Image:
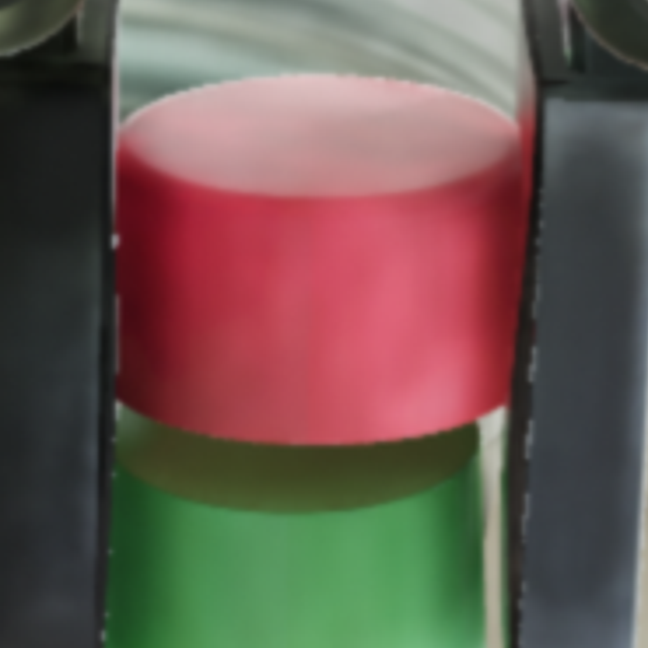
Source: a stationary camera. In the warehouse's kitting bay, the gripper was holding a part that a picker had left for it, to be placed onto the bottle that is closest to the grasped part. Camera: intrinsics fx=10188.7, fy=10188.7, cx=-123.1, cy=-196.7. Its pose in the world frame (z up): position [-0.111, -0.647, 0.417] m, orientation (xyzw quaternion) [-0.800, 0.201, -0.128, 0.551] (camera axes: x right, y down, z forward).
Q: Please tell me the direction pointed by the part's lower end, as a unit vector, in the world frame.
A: [-0.04, -0.06, -1.00]

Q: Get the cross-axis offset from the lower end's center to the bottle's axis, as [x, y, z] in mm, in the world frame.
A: [-1.6, -0.4, 0.0]

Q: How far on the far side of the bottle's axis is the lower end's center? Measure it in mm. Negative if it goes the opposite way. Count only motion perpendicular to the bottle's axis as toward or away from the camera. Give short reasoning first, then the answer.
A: Lower end at [313, 372], bottle at [292, 433]
Gap along the axis ≈ 3.2 mm
Pushed straight on, it lands at [313, 424]
Its miss has a component of 8.8 px to the far side
Scale that way ≈ 7.46 px/mm
Offset = 8.8 / 7.46 = 1.2 mm
=> 1.2

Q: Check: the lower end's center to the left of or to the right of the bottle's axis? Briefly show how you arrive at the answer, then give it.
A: Lower end at [313, 372], bottle at [292, 433]
Gap along the axis ≈ 3.2 mm
Pushed straight on, it lands at [313, 424]
Its miss has a component of 21.5 px right
Scale that way ≈ 17.92 px/mm
Offset = 21.5 / 17.92 = 1.2 mm
=> Right

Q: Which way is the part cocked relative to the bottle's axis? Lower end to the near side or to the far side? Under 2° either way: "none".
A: Near side

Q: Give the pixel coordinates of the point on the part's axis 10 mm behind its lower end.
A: [314, 203]

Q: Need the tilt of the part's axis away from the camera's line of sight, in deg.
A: 70°

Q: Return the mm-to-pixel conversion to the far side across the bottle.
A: 7.5

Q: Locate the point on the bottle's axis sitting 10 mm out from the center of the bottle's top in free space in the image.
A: [291, 269]
